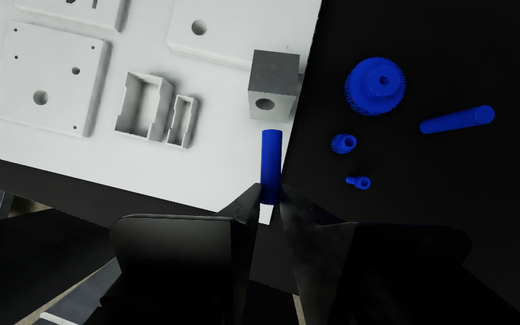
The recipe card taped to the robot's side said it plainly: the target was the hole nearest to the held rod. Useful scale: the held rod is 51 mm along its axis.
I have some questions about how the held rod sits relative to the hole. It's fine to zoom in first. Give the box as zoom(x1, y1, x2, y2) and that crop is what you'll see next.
zoom(160, 30, 350, 220)
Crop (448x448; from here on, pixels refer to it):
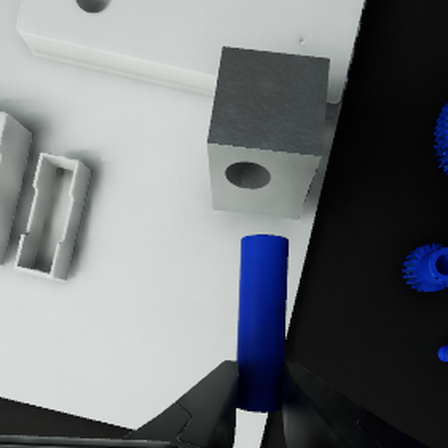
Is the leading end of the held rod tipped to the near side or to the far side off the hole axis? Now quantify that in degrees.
13° to the near side
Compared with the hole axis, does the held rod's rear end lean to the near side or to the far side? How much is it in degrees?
13° to the far side
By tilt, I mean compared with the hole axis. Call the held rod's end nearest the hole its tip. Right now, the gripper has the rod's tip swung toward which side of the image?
Left
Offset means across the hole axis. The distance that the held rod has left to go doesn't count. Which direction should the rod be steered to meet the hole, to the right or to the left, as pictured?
It should be steered to the left.
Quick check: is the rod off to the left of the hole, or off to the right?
It's off to the right.
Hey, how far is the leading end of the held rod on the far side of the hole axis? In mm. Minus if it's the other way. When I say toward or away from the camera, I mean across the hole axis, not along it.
-21.2
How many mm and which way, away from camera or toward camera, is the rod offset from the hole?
21.2 mm toward the camera.
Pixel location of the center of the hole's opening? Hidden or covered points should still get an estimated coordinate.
(247, 176)
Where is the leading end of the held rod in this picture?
(264, 238)
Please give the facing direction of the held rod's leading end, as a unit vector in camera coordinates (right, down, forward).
[0.04, -1.00, 0.01]
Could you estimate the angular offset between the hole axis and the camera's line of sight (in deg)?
57
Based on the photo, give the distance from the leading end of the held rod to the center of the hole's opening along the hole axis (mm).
33.4
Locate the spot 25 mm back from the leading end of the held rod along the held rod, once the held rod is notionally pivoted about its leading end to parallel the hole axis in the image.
(255, 319)
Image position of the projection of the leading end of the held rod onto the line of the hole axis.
(236, 260)
